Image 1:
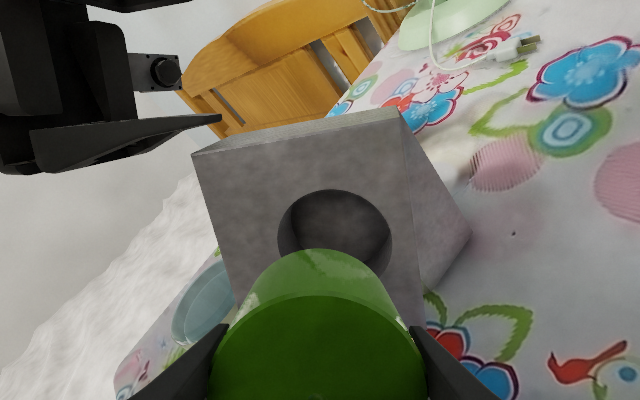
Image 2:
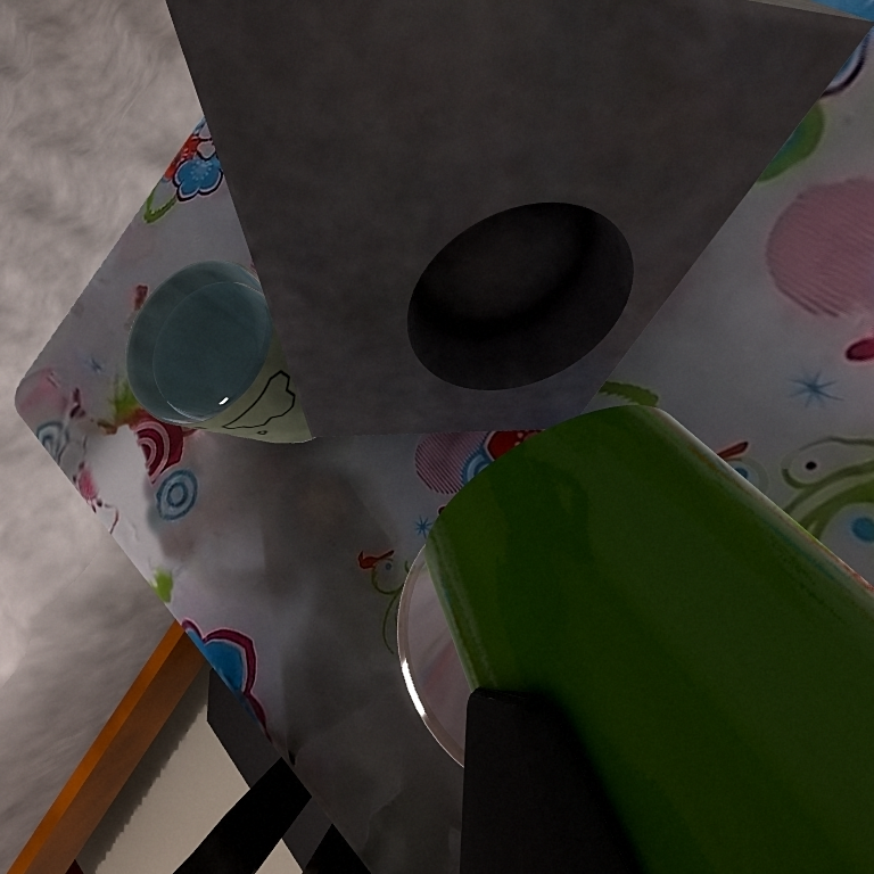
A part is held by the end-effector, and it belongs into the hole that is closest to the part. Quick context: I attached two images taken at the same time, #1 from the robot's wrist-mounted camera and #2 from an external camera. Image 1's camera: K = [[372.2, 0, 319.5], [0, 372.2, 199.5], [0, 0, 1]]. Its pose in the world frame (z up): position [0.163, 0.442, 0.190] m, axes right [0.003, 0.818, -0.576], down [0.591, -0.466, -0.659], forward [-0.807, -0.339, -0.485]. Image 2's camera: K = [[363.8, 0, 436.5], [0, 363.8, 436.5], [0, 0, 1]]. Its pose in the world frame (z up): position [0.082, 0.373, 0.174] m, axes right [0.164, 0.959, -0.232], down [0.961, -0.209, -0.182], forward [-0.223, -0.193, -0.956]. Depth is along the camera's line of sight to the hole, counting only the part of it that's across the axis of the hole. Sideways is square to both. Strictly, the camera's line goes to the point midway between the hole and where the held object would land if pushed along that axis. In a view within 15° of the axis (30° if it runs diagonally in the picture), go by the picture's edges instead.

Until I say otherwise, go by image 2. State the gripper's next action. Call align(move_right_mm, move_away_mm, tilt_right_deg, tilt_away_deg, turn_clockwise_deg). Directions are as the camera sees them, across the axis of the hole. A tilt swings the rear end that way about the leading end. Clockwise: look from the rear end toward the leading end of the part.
align(4.4, -5.9, -17, 7, 0)
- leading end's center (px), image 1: (318,322)
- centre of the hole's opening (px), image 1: (333,244)
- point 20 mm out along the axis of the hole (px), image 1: (327,266)
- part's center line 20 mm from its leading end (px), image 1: (317,349)
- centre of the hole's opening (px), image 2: (516,320)
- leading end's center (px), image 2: (554,513)
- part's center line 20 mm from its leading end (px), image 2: (624,618)
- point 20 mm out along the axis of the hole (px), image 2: (537,384)
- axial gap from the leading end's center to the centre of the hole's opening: 46 mm
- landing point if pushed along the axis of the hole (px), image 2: (504,343)
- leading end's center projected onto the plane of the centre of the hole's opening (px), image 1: (334,258)
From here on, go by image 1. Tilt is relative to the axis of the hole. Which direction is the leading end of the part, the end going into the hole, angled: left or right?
left
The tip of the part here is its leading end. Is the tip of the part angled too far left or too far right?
Too far left
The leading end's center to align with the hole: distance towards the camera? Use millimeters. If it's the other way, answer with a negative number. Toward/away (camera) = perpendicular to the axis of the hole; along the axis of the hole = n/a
7
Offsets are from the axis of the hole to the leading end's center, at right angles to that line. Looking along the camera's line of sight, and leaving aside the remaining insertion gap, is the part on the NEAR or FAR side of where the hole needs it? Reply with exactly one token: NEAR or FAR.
FAR
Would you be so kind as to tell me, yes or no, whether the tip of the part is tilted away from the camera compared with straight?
Yes
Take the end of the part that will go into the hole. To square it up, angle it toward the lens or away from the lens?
Toward the lens
